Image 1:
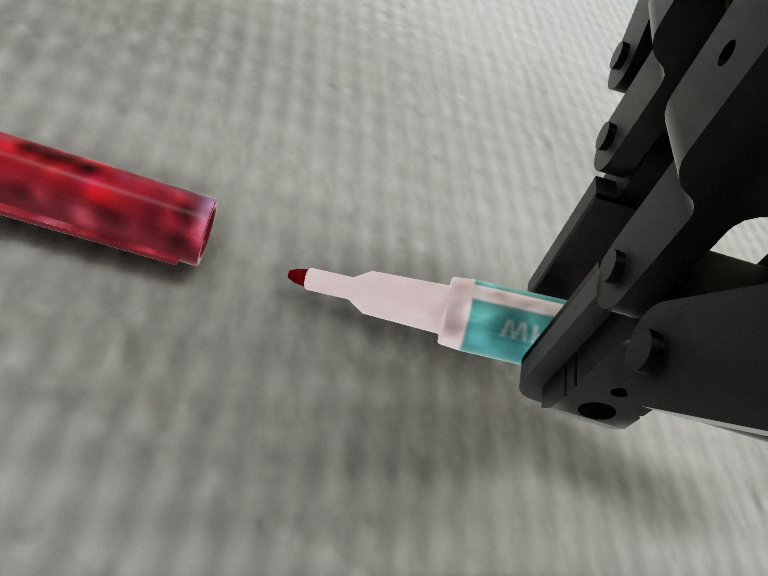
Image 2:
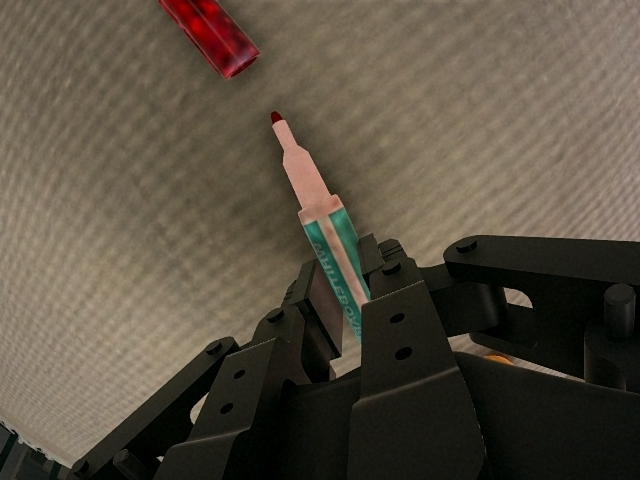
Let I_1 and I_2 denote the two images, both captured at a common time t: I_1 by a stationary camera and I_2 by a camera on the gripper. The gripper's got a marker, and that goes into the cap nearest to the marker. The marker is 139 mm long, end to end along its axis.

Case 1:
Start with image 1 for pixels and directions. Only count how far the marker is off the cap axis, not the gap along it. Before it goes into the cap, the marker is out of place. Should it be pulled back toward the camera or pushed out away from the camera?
Pulled back

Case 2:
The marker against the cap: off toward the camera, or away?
away

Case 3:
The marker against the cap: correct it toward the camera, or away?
toward the camera

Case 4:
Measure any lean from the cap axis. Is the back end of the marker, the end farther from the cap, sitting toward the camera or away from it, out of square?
Toward the camera

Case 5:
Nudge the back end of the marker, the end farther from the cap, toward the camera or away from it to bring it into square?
Away from it

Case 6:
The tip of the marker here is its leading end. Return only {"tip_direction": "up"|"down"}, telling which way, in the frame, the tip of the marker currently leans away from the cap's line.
{"tip_direction": "down"}

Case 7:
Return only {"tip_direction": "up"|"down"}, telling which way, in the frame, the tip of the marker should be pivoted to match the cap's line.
{"tip_direction": "up"}

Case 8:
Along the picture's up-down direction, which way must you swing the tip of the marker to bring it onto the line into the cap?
Upward

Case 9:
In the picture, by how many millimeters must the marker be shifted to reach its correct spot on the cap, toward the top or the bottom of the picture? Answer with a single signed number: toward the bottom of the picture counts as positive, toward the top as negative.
-4 mm
